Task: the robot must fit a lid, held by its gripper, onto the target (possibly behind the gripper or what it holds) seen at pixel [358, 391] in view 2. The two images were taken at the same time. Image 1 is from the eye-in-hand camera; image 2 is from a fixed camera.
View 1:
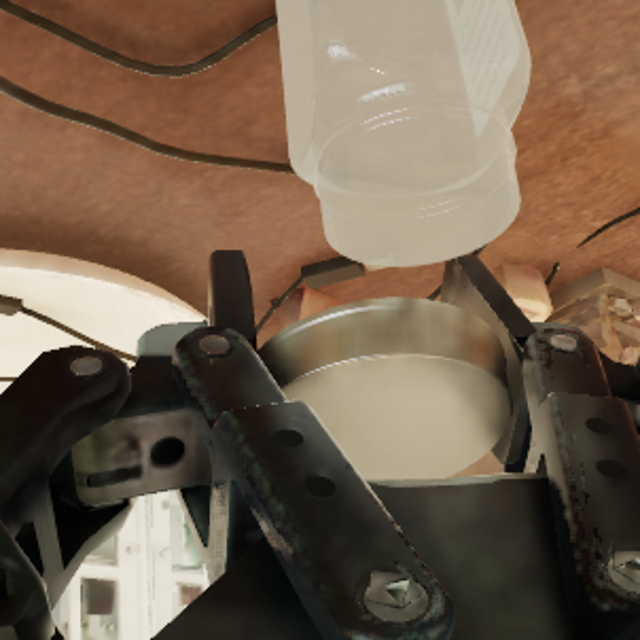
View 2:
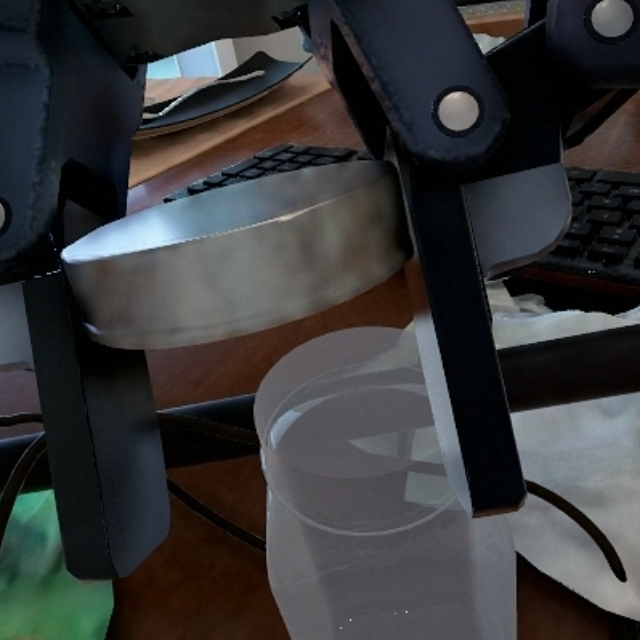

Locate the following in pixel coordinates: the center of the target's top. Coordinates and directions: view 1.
(423, 220)

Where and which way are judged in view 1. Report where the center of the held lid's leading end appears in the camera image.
(373, 382)

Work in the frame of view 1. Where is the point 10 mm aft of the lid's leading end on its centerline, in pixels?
(380, 432)

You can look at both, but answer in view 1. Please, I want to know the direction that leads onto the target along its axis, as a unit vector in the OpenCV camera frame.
[-0.05, -0.87, 0.50]

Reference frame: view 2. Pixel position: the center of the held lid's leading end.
(252, 277)

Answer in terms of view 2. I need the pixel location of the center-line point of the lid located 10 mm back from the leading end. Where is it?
(232, 205)

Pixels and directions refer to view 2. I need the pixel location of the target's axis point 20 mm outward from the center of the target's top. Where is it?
(342, 292)

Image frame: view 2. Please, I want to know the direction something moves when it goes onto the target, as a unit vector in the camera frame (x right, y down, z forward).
[0.18, 0.81, 0.56]

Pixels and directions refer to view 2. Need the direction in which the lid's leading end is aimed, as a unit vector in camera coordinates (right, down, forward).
[0.23, 0.92, 0.32]

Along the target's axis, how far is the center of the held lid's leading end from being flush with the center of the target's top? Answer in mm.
28.3 mm

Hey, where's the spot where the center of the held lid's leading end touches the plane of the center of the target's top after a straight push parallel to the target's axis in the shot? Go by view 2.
(290, 424)

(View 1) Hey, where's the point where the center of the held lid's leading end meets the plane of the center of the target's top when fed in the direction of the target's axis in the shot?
(355, 236)

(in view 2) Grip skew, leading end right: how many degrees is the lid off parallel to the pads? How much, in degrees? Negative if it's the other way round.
1

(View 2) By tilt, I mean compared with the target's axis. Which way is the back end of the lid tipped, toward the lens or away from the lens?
Away from the lens

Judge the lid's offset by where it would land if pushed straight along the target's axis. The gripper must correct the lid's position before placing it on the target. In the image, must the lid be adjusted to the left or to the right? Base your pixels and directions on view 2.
To the right

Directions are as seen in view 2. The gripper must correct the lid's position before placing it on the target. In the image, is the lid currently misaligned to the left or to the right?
To the left

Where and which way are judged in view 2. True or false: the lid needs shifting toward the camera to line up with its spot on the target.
False

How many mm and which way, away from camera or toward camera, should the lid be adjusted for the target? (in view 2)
4.4 mm away from the camera.

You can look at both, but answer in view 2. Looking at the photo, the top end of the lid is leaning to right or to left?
left

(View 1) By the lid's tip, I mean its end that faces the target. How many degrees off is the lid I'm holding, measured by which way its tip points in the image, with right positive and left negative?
-2°

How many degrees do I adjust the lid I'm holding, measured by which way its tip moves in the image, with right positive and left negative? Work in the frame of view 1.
2°
